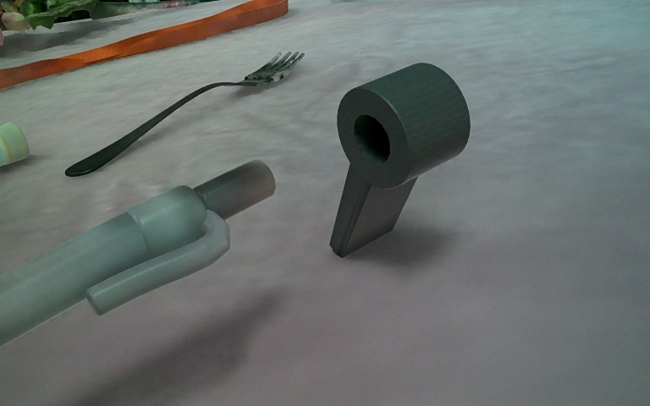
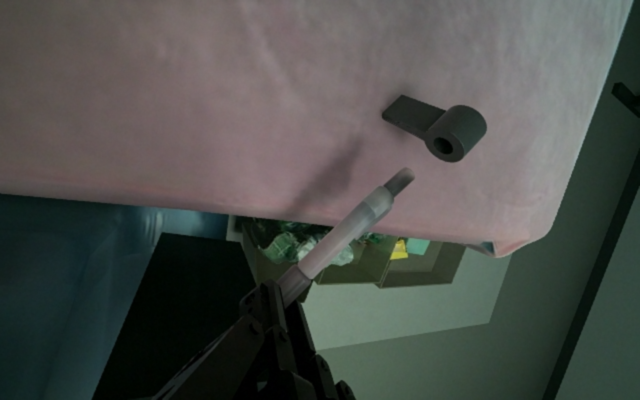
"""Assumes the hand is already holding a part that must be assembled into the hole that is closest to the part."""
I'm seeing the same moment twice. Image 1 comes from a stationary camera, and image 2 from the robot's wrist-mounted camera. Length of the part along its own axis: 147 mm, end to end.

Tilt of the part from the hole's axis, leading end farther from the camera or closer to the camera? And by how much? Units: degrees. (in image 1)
1° closer
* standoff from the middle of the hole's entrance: 32.6 mm
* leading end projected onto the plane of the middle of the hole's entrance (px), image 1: x=358, y=134
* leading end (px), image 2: x=409, y=172
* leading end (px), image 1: x=266, y=175
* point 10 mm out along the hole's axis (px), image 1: x=344, y=151
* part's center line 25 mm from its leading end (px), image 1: x=185, y=218
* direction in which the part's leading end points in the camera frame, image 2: [0.73, -0.67, 0.11]
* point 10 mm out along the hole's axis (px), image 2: x=433, y=155
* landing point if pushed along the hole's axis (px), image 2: x=441, y=139
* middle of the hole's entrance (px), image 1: x=371, y=139
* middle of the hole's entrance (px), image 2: x=442, y=146

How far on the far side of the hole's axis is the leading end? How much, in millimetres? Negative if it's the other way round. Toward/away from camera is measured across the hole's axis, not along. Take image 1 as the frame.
4.5

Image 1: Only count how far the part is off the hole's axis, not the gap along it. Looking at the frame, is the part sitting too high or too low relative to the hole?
Too high

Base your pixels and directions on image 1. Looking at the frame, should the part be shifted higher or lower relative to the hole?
Lower
